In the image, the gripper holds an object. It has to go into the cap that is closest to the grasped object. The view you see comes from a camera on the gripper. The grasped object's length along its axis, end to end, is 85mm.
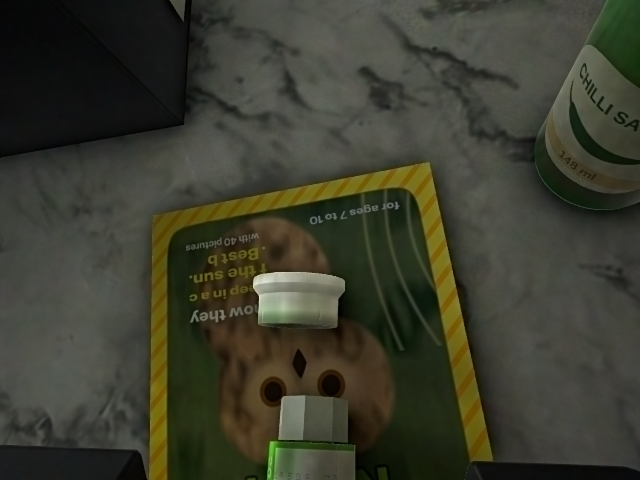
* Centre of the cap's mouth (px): (297, 326)
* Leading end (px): (314, 399)
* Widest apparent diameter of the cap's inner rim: 69 px
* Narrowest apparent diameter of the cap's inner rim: 4 px
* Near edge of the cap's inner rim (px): (296, 323)
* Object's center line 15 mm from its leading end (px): (312, 446)
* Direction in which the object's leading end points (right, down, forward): [0.04, -0.90, 0.44]
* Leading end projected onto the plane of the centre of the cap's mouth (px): (316, 326)
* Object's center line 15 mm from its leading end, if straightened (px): (312, 445)
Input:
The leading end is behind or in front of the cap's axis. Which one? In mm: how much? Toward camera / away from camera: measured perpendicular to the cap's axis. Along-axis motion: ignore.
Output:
Hard to tell from this view: somewhere between 15 mm in front and 8 mm behind. I'd look again from closer, or from another side.
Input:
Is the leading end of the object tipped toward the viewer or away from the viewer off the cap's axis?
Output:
Away
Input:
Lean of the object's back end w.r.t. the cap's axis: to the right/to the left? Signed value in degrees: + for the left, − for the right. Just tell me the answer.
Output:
1
